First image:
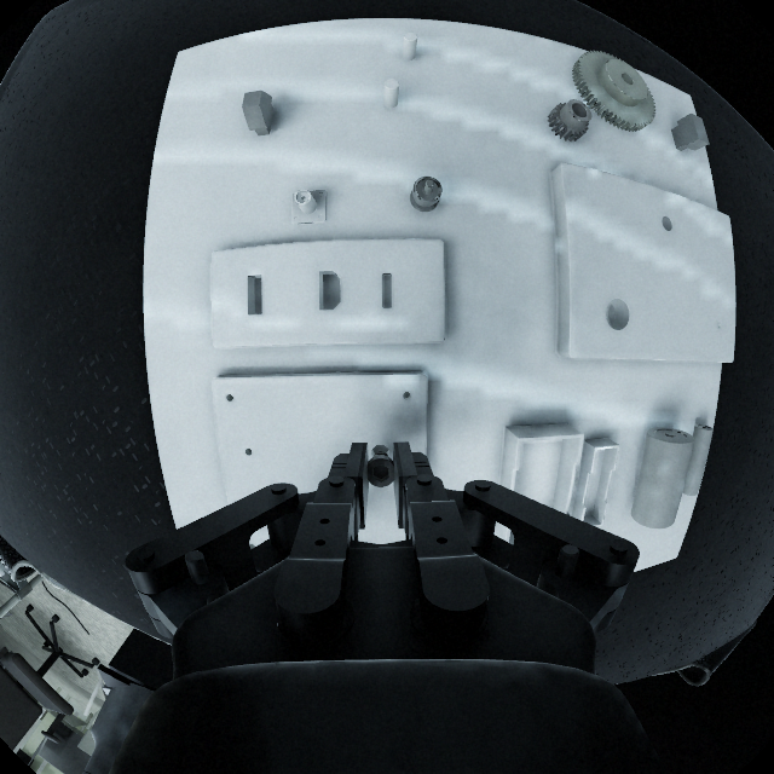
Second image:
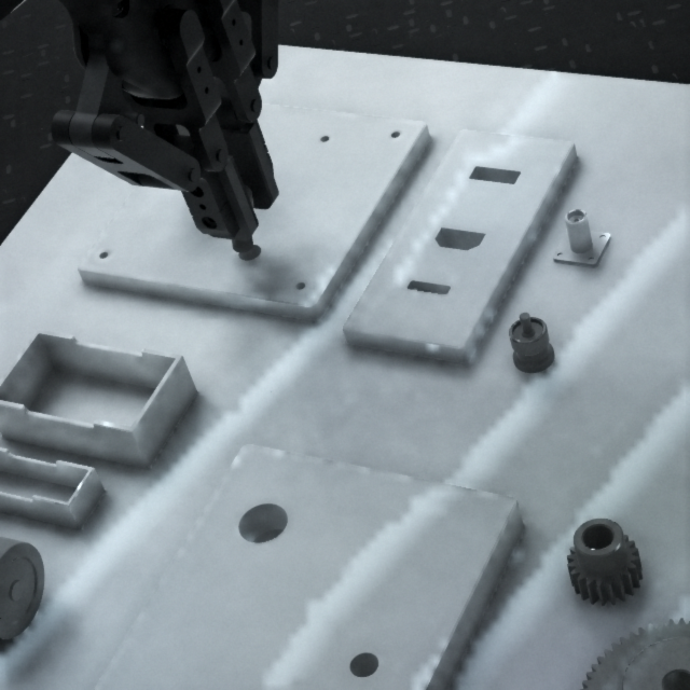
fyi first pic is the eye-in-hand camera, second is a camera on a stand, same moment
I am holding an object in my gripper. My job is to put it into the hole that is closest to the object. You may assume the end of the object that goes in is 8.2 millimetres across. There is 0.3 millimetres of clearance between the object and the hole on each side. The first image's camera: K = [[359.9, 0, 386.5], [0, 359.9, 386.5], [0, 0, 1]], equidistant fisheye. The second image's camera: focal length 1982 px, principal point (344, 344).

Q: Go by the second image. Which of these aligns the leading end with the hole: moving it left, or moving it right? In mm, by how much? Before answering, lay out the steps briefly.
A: Leading end at (243, 245), hole at (249, 252)
Gap along the axis ≈ 3.3 mm
Pushed straight in, it lands at (245, 252)
Its miss has a component of 4.2 px left
Scale that way ≈ 2.56 px/mm
Offset = 4.2 / 2.56 = 1.6 mm
Answer: 1.6 mm right

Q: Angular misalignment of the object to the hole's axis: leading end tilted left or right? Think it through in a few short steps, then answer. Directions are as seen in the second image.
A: Leading end at (243, 245)
10 mm back along its center line: (240, 227)
If it were straight, that would be at (236, 227)
The difference has a component of 3.3 px right
At about 2.59 px/mm, that's 3.3 / 2.59 = 1.3 mm
Its rear end leans asin(1.3 / 10) = 7° that way, so its leading end points left
Answer: left
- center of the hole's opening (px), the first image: (380, 453)
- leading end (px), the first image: (380, 459)
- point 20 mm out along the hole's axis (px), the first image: (380, 469)
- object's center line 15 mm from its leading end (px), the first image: (380, 466)
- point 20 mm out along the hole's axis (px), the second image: (236, 214)
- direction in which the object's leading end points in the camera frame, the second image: [0.07, 0.66, 0.75]
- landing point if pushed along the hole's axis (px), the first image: (380, 456)

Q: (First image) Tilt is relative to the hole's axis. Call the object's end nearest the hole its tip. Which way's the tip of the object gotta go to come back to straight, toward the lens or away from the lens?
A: Toward

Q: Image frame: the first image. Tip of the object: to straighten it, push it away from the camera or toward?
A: Toward
